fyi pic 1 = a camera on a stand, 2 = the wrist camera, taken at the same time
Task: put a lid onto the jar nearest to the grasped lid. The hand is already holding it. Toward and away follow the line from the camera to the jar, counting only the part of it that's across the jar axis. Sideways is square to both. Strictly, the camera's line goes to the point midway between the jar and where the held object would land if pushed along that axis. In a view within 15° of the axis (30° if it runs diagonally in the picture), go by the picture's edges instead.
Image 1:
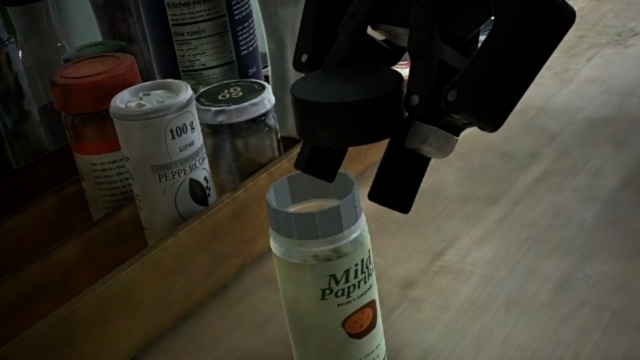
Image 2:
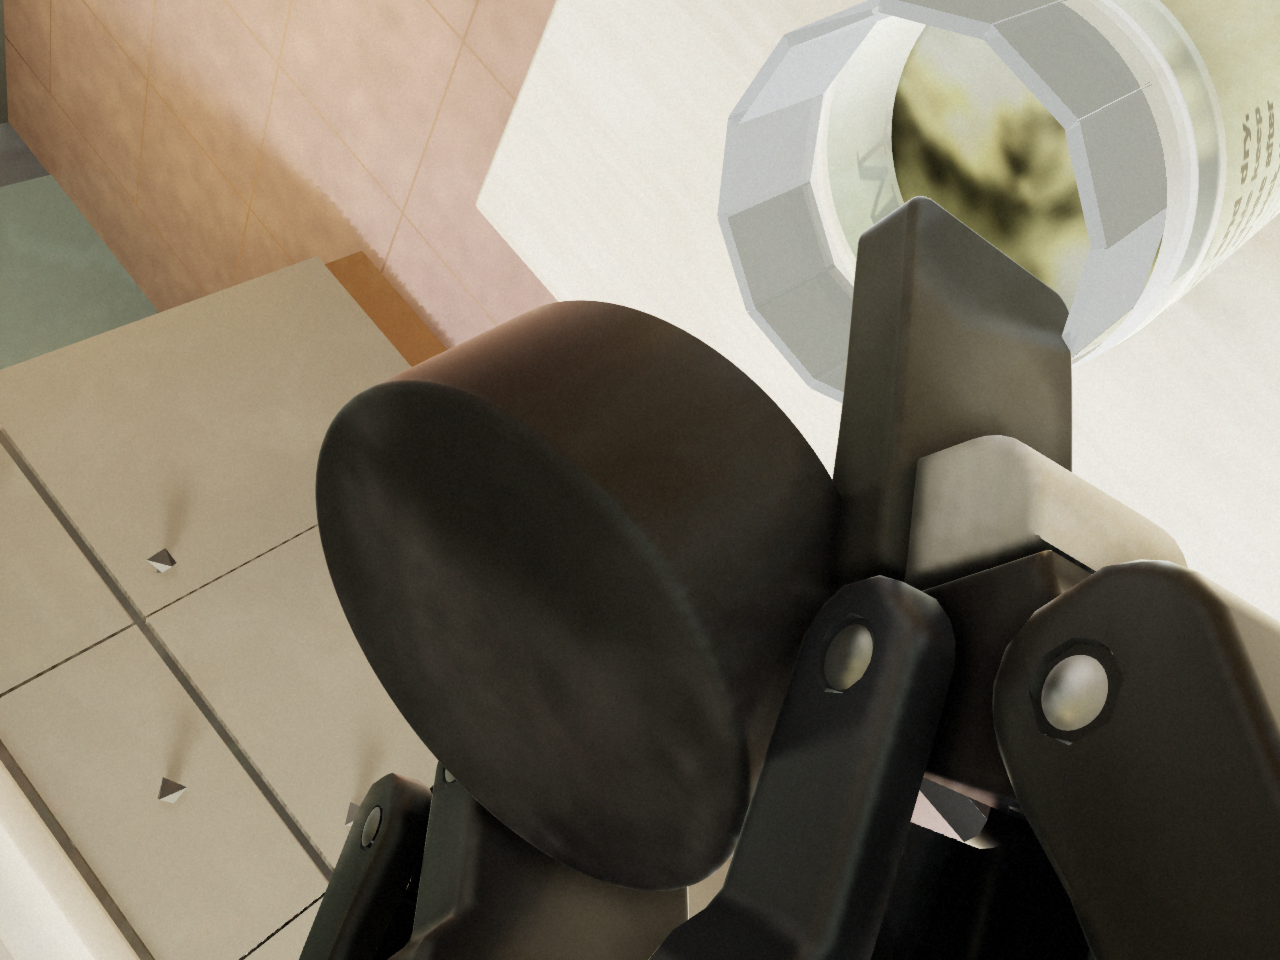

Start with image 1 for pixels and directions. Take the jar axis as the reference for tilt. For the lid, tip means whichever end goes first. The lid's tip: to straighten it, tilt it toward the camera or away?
Away, by 2°.
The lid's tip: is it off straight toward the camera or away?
Toward, by 2°.
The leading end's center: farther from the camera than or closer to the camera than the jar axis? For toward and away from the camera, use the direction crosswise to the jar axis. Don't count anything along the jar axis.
closer
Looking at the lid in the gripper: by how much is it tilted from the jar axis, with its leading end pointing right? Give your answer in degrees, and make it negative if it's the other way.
-1
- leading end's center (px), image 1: (351, 125)
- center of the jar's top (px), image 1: (311, 189)
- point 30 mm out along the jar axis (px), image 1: (301, 130)
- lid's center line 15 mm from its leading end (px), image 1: (347, 93)
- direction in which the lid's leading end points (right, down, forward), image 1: [0.13, 0.90, 0.43]
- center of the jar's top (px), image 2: (887, 232)
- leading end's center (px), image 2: (650, 543)
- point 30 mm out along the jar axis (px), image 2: (696, 332)
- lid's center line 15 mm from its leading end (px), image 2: (541, 626)
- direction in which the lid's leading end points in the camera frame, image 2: [0.63, -0.44, 0.64]
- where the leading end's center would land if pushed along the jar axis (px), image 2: (834, 417)
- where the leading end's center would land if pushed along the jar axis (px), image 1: (360, 188)
